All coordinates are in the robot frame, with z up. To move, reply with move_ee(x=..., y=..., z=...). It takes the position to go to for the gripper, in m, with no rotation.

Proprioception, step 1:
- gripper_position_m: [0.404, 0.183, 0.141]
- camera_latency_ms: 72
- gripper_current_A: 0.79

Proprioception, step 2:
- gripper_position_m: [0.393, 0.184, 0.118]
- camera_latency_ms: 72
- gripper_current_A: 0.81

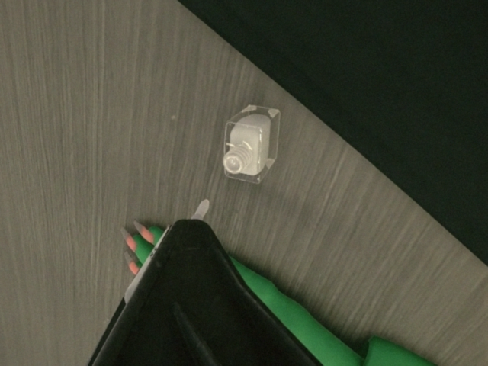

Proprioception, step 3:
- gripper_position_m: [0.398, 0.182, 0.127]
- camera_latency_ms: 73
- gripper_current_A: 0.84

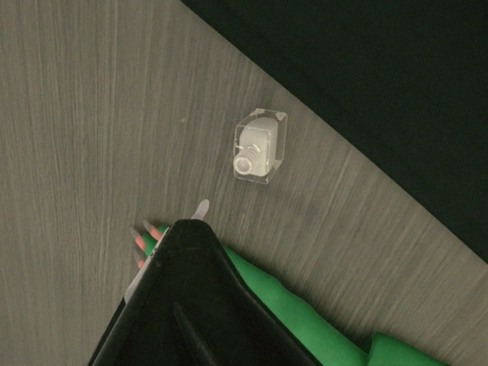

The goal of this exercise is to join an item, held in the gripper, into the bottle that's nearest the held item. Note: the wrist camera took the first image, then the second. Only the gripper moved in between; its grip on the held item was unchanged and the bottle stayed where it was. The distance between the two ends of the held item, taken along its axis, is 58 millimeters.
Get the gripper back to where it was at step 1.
move_ee(x=0.404, y=0.183, z=0.141)
